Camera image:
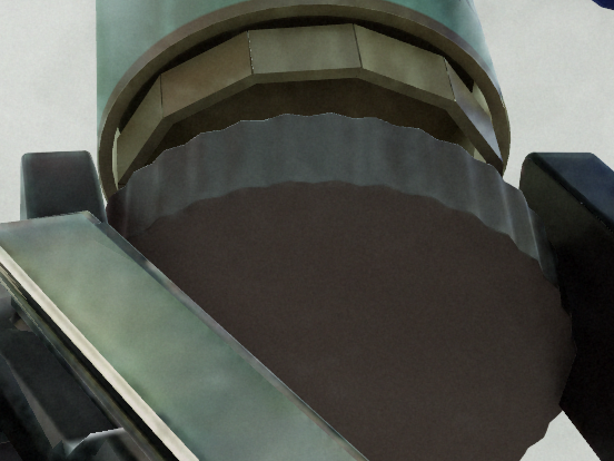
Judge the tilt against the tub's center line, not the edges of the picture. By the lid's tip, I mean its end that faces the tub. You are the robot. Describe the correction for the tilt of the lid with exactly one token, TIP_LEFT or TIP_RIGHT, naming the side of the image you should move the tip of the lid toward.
TIP_LEFT
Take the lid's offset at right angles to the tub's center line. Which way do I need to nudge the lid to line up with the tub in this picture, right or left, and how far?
Right, 0.7 mm
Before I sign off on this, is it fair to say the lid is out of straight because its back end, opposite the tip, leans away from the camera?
No
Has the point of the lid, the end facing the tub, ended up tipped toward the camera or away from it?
Away from it
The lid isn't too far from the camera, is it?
No, it isn't.
